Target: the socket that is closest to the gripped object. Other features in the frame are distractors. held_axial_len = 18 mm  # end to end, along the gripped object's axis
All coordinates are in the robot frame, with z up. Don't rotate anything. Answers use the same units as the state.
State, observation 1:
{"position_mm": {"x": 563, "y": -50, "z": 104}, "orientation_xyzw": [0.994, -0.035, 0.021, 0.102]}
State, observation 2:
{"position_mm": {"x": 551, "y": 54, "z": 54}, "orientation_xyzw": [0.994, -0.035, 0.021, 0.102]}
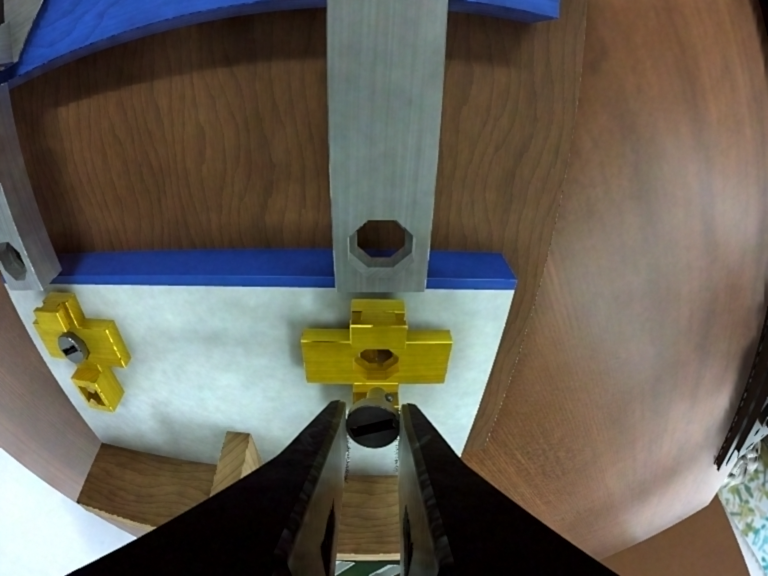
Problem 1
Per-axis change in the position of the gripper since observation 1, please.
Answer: {"x": -12, "y": 104, "z": -50}
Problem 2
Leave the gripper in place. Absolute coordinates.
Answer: {"x": 551, "y": 54, "z": 54}
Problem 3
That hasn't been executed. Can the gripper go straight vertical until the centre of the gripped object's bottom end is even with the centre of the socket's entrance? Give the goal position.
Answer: {"x": 551, "y": 54, "z": 42}
